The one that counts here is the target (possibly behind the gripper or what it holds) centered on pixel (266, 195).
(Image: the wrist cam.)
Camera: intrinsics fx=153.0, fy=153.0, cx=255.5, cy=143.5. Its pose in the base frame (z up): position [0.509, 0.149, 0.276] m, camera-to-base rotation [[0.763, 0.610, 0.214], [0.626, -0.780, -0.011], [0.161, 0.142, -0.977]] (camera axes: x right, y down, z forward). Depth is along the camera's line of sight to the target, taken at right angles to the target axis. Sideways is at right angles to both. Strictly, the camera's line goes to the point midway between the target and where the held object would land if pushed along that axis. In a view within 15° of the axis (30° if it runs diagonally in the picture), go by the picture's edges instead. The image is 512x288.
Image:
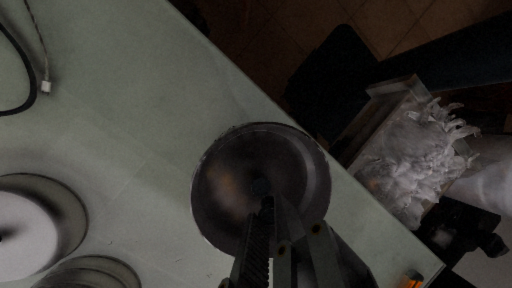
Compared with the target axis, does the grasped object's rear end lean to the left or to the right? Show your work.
Leading end at x=268, y=202
10 mm back along its center line: x=270, y=210
If it were straight, that would be at x=271, y=207
The difference has a component of 1.9 px to the left
At about 1.09 px/mm, that's 1.9 / 1.09 = 1.7 mm
Its rear end leans asin(1.7 / 10) = 10° that way, so its leading end points to the right
Answer: Left
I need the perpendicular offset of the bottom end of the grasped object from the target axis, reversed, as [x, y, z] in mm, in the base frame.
[0.5, 0.5, 0.0]
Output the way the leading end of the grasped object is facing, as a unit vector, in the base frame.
[-0.12, 0.25, -0.96]
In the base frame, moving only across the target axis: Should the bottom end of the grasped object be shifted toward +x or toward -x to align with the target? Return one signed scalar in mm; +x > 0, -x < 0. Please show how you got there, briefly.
Move to the right ≈ 0.7 mm, along [0.44, 0.90, 0.00]
Move further from the camera ≈ 0.3 mm, along [0.90, -0.44, 0.00]
x: 0.7 × 0.44 + 0.3 × 0.9 = 0.6 mm
Answer: 0.6
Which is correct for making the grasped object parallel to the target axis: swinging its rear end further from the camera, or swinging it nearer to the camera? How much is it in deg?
13° nearer
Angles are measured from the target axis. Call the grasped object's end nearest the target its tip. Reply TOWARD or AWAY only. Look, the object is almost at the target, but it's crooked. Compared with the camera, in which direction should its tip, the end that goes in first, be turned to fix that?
AWAY
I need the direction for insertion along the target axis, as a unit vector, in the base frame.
[0.00, 0.00, -1.00]
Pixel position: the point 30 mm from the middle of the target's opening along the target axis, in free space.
x=274, y=211
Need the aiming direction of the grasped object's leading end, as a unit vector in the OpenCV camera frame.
[-0.09, -0.41, 0.91]
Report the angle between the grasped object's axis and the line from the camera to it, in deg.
46
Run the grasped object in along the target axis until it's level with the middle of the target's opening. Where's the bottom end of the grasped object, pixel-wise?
x=265, y=195
